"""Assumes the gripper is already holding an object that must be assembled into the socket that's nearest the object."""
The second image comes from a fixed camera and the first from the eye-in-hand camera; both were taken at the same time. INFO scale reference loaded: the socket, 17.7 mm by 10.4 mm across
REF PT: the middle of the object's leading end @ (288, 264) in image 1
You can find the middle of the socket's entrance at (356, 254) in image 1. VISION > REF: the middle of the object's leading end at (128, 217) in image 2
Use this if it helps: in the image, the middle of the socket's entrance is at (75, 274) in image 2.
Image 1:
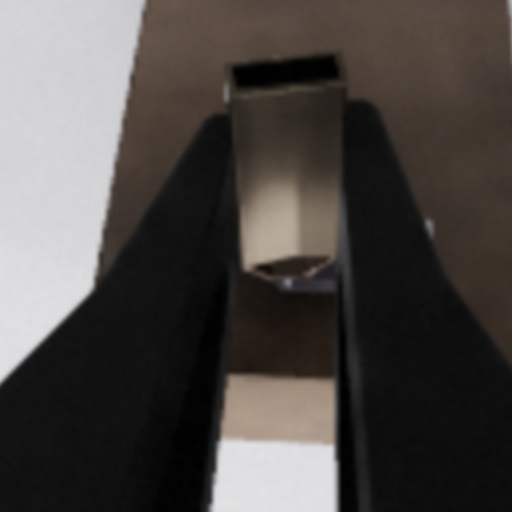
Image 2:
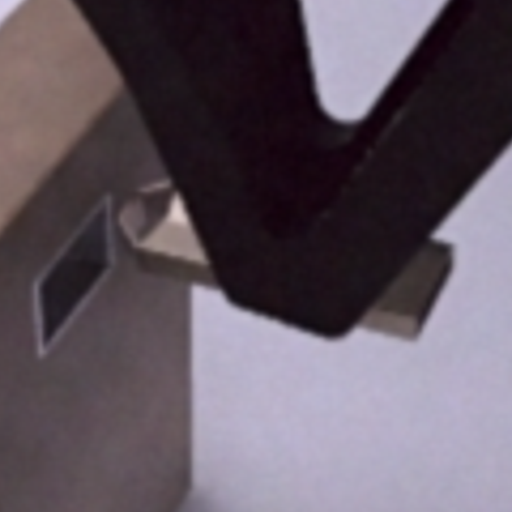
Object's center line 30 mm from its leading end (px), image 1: (286, 117)
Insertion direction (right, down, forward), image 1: [0.02, 0.61, 0.79]
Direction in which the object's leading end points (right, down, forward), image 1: [0.02, 0.60, 0.80]
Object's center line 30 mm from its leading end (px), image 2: (370, 277)
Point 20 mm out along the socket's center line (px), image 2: (232, 317)
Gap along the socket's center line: 3.0 mm
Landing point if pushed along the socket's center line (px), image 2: (105, 211)
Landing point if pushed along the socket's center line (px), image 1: (289, 276)
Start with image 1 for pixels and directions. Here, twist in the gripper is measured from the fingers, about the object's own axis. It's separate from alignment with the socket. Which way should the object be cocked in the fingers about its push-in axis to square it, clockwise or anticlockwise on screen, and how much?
clockwise, 10°
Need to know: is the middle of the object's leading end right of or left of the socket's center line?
Left
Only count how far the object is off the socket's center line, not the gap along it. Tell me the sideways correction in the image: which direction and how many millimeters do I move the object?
Right, 8.4 mm
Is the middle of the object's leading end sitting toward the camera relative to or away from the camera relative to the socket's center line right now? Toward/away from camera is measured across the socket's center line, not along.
Toward
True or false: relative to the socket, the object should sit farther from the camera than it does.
True
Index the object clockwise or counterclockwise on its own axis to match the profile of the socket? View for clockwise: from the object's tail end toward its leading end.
Clockwise
